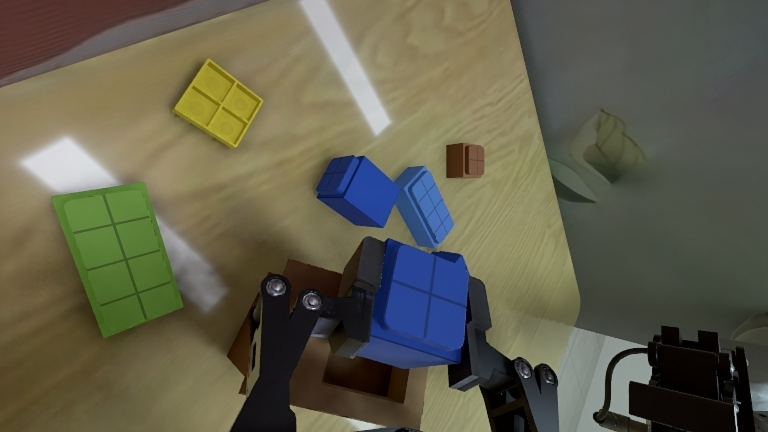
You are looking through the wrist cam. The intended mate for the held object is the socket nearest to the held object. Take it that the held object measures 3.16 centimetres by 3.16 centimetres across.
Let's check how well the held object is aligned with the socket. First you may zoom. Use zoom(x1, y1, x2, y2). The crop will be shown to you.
zoom(200, 122, 510, 432)
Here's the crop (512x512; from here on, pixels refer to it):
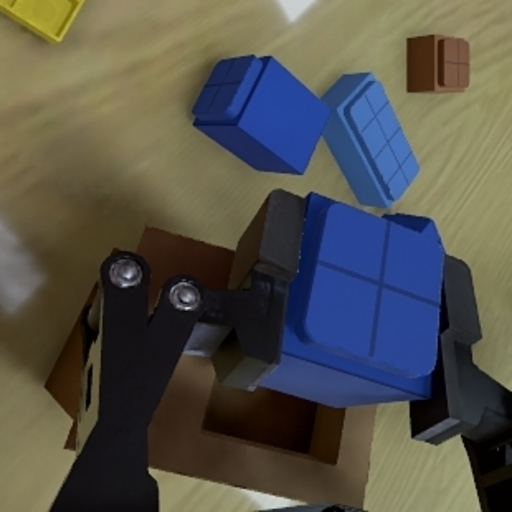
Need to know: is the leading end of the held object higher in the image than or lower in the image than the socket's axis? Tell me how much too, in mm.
higher, 11.5 mm
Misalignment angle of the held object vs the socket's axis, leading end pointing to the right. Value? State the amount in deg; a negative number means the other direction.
-8
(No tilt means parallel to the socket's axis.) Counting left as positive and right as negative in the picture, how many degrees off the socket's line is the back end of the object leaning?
-8°
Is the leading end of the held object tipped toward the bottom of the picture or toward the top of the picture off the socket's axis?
down
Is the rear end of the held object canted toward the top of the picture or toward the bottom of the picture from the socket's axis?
up
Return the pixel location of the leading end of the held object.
(293, 324)
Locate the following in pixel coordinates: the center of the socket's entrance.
(285, 374)
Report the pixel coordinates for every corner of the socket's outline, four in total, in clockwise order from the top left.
(238, 290), (360, 323), (336, 466), (199, 433)
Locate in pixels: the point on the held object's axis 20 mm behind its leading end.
(327, 308)
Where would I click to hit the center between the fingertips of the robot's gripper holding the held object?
(354, 259)
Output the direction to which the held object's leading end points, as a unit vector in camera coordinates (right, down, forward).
[-0.39, 0.43, 0.82]
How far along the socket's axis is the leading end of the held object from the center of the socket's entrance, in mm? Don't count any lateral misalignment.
Can't tell exactly from nearly end-on: probably 1 to 16 mm. A side view would help.
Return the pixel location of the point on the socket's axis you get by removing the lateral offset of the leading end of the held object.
(289, 374)
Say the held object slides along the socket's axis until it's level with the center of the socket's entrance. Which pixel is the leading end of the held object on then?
(289, 325)
